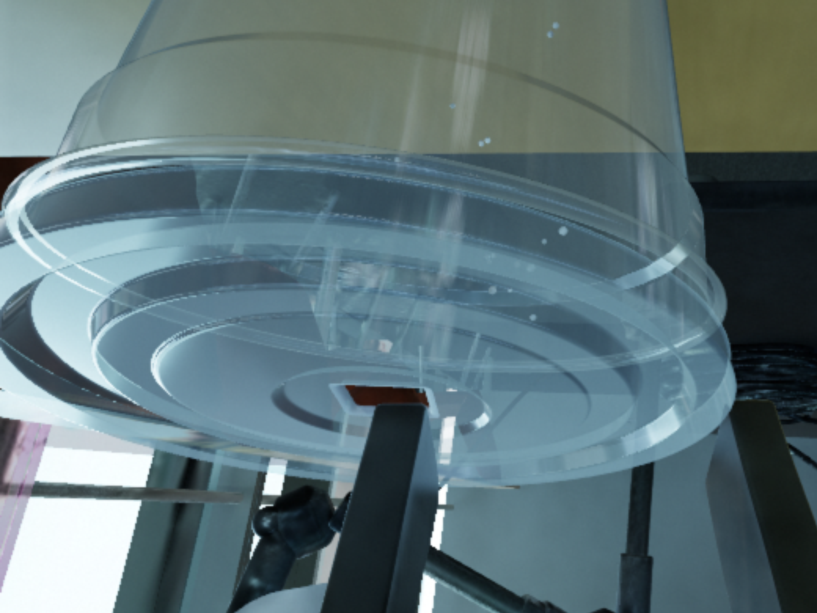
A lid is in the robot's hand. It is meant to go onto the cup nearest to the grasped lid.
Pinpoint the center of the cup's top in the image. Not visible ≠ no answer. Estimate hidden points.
(405, 310)
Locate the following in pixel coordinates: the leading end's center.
(391, 376)
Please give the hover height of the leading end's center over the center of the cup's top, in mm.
10.0
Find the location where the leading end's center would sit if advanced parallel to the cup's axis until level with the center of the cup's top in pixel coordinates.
(401, 310)
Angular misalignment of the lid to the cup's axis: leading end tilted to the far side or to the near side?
far side
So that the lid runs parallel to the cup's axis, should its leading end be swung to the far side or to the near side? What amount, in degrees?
11° to the near side
